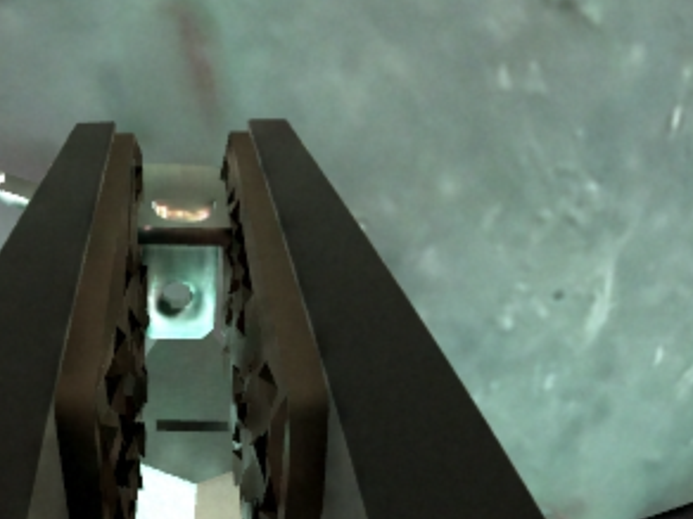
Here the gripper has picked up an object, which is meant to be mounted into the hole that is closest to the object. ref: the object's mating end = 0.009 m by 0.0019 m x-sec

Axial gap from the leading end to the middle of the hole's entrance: 1.40 cm
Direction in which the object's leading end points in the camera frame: [-0.04, 0.88, 0.47]
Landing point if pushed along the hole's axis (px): x=172, y=426

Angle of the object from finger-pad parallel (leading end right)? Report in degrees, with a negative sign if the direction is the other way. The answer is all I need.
-3

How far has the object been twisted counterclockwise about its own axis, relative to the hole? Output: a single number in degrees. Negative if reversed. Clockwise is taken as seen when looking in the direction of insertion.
+1
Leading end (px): x=175, y=333

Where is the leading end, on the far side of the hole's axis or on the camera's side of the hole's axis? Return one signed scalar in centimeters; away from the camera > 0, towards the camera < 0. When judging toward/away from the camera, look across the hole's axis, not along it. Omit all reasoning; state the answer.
-0.04
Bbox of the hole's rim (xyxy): [155, 419, 229, 431]
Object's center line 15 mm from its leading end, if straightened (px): x=180, y=218

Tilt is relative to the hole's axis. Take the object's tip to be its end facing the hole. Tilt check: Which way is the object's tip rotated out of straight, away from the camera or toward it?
The tip is rotated 8° away from the camera.

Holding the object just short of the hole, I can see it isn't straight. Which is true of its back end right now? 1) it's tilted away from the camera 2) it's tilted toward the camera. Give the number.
2
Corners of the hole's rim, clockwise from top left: x=156, y=419, x=228, y=421, x=229, y=431, x=155, y=430
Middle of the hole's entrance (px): x=192, y=425
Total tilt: 8 deg
